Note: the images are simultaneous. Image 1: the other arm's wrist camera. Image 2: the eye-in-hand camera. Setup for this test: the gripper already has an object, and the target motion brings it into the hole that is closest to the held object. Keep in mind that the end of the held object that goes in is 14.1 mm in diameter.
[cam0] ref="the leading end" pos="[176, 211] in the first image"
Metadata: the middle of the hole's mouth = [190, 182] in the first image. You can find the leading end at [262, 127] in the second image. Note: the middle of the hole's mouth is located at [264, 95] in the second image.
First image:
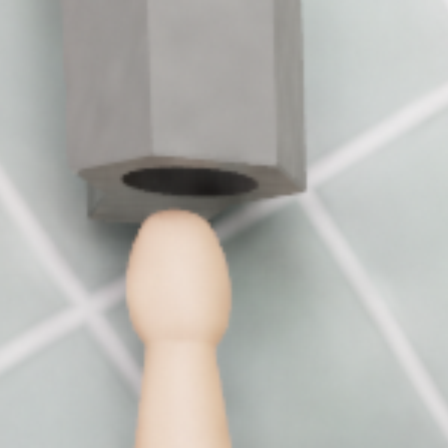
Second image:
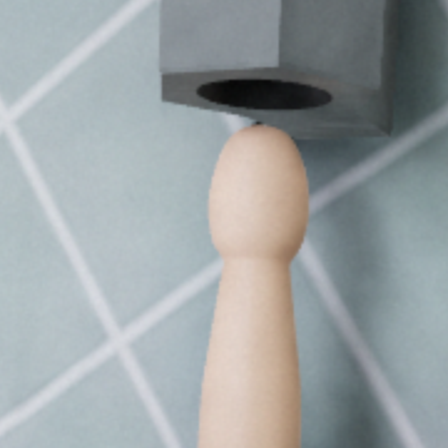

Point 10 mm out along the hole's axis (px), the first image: [193, 257]
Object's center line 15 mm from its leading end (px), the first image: [179, 323]
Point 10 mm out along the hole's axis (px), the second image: [261, 172]
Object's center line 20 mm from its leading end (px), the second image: [256, 275]
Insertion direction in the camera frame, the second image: [0.04, -0.99, -0.13]
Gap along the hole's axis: 3.5 mm
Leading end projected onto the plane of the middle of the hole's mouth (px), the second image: [263, 100]
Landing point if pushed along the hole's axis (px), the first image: [175, 185]
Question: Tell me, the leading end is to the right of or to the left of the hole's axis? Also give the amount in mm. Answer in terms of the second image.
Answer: 0.1 mm left
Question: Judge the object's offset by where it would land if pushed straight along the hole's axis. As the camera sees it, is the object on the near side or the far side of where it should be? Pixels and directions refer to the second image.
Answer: the far side
